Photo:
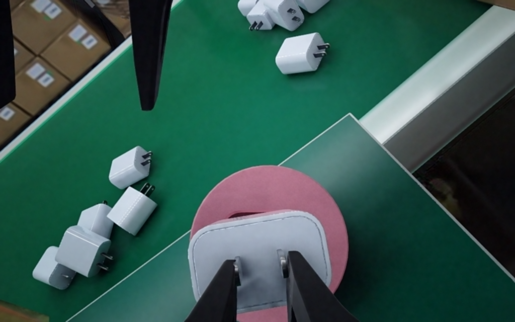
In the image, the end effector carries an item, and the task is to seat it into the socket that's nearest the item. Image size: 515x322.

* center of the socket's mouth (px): x=269, y=243
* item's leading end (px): x=258, y=247
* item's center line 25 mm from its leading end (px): x=259, y=255
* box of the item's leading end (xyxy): [205, 209, 312, 286]
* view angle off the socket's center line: 2.0°
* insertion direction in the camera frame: [0.00, 0.19, 0.98]
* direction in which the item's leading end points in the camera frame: [-0.01, 0.11, 0.99]
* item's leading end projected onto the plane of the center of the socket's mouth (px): x=258, y=246
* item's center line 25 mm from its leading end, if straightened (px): x=258, y=249

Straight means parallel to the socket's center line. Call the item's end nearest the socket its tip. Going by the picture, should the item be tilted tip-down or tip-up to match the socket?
tip-down

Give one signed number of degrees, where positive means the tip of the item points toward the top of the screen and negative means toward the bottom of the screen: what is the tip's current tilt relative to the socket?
4.7

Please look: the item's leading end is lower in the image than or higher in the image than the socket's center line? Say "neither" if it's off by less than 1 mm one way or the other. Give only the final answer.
lower

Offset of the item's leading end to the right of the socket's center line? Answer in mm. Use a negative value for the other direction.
-5.4

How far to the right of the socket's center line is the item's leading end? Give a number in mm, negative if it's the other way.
-5.4

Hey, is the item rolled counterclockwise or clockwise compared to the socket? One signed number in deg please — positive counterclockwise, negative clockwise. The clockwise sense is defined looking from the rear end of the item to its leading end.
8.6

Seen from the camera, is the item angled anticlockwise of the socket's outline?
Yes

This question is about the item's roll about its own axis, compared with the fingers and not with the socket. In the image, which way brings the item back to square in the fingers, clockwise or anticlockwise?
clockwise
